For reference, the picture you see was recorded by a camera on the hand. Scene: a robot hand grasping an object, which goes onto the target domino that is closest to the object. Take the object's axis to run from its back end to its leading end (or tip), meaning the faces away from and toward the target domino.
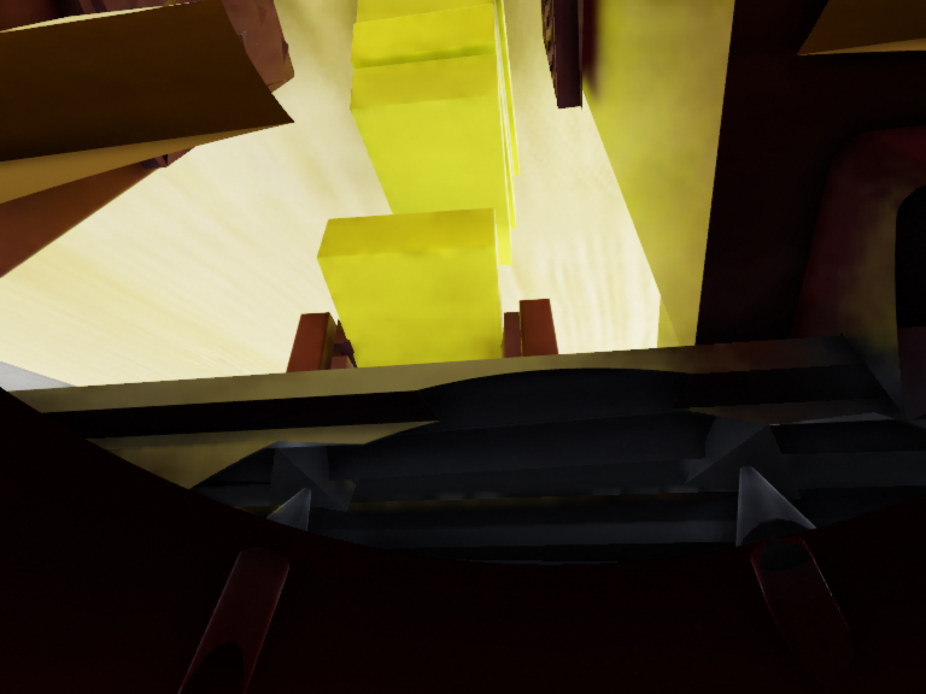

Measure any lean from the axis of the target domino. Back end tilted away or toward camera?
toward

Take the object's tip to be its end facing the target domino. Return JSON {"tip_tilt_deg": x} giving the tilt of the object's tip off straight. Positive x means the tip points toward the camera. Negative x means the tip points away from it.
{"tip_tilt_deg": -19.6}

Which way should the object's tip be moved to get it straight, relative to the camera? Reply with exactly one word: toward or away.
toward

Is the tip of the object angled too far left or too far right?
Too far right

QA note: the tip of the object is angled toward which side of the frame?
Right

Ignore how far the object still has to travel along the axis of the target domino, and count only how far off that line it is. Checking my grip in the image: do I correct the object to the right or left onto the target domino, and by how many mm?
Right, 1.7 mm

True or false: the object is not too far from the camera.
True
